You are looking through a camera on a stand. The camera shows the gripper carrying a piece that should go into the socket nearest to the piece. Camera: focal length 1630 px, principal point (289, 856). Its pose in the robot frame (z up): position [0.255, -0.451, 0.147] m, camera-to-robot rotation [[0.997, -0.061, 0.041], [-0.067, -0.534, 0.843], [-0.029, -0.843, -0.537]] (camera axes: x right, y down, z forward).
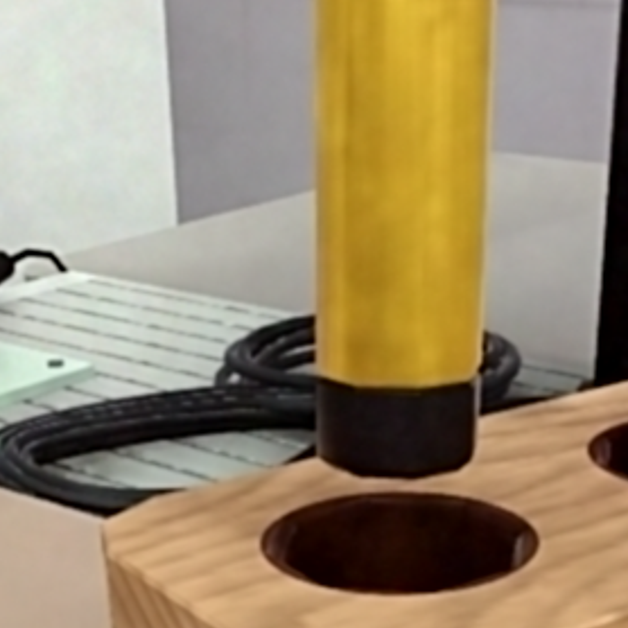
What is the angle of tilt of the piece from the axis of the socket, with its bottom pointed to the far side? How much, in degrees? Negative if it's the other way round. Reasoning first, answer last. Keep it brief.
If it were straight, the piece would be seen about 71° from end-on
It's seen about 76° from end-on
Its upper end leans 76 - 71 = 5° to the far side, so its bottom points to the near side
Answer: -5
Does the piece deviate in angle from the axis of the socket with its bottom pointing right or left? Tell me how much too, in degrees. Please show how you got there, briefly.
Bottom at (397, 462)
30 mm back along its center line: (405, 72)
If it were straight, that would be at (399, 75)
The difference has a component of 5.2 px right
At about 13.19 px/mm, that's 5.2 / 13.19 = 0.4 mm
Its upper end leans asin(0.4 / 30) = 1° that way, so its bottom points left
Answer: Left, 1°
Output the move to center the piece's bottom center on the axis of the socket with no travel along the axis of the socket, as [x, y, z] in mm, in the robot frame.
[0.2, 0.1, 0.0]
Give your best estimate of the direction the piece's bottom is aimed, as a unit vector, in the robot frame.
[-0.02, -0.08, -1.00]
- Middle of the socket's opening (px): (399, 539)
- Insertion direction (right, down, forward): [0.03, 0.84, 0.54]
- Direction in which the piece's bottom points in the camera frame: [0.01, 0.88, 0.47]
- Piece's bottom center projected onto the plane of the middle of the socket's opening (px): (396, 540)
